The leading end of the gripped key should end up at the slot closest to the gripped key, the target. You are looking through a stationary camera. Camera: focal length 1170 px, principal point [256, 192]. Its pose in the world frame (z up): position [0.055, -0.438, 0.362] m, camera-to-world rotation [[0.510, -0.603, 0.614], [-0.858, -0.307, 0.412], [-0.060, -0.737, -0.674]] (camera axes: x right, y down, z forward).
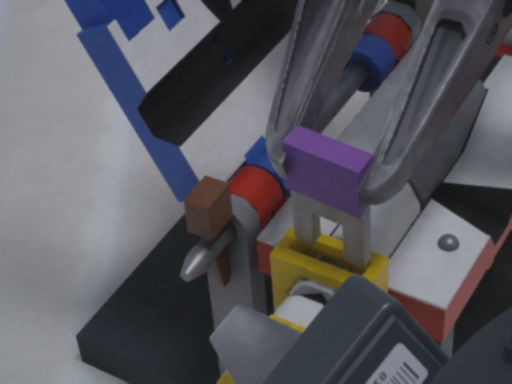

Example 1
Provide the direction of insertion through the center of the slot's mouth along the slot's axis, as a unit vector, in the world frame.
[0.00, 0.00, -1.00]

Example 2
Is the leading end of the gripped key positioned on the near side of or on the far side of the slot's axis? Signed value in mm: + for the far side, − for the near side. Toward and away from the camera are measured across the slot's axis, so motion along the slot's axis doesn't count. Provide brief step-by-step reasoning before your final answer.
Lower end at [332, 252], slot at [329, 254]
Gap along the axis ≈ 3.4 mm
Pushed straight in, it lands at [332, 260]
Its miss has a component of 6.1 px to the near side
Scale that way ≈ 2.44 px/mm
Offset = 6.1 / 2.44 = 2.5 mm
So: -2.5

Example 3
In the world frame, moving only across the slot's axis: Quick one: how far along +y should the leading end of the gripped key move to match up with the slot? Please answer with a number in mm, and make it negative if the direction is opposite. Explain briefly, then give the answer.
Move right ≈ -0.8 mm, along [0.48, -0.87, 0.00]
Move to the far side ≈ 2.5 mm, along [0.87, 0.48, 0.00]
y: -0.8 × -0.87 + 2.5 × 0.48 = 1.9 mm
So: 1.9

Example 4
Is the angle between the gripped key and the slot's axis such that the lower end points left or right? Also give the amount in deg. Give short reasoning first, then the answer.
Lower end at [332, 252]
30 mm back along its center line: [328, 180]
If it were straight, that would be at [330, 176]
The difference has a component of 1.8 px left
At about 3.66 px/mm, that's 1.8 / 3.66 = 0.5 mm
Its upper end leans asin(0.5 / 30) = 1° that way, so its lower end points right
So: Right, 1°

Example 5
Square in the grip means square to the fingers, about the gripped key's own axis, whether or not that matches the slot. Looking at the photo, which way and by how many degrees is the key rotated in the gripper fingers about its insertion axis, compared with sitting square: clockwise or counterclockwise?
clockwise, 6°

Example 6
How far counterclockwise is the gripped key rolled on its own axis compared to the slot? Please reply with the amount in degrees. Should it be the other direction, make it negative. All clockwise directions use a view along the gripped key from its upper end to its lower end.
-3

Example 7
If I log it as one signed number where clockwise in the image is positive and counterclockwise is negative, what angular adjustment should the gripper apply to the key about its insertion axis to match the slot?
-3°

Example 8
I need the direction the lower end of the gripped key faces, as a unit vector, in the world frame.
[0.06, 0.02, -1.00]

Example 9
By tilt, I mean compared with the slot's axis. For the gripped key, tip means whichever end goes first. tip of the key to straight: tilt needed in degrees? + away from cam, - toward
-4°
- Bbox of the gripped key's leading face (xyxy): [297, 235, 368, 270]
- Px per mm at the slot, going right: 3.4
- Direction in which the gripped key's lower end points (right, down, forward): [0.08, 0.69, 0.72]
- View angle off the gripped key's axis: 41°
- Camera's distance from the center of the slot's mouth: 34.6 cm
